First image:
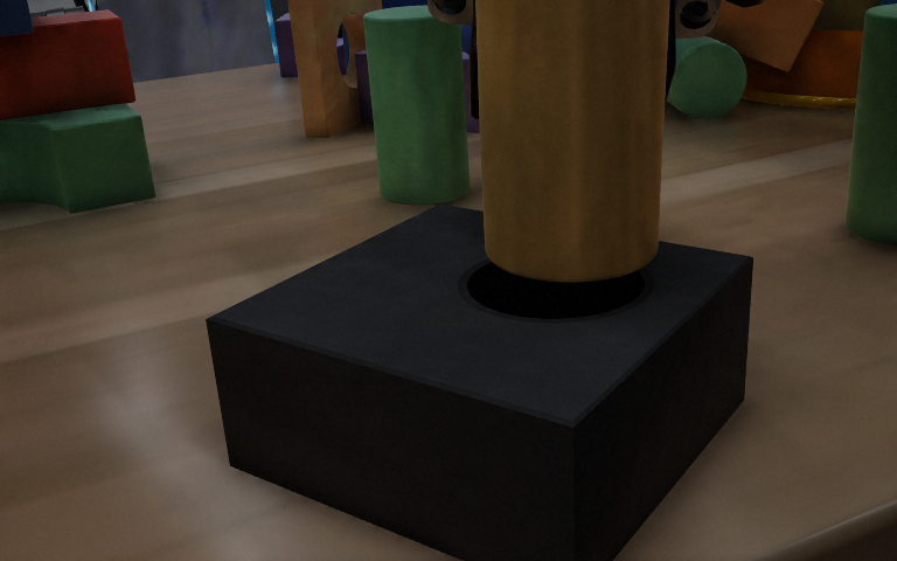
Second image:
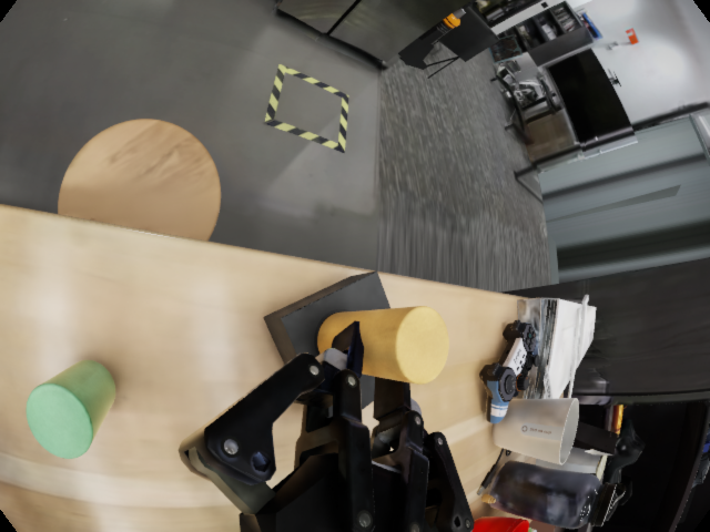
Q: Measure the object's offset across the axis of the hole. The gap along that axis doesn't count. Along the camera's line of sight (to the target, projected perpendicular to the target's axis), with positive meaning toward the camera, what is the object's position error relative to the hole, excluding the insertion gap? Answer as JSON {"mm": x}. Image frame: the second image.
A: {"mm": 4.3}
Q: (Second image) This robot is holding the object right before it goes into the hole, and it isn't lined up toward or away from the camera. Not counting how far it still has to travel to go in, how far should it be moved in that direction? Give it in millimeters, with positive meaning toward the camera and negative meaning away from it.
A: -4.3 mm
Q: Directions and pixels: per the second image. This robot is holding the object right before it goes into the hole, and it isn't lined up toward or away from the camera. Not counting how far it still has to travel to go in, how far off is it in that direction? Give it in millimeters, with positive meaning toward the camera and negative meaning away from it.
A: +4.3 mm
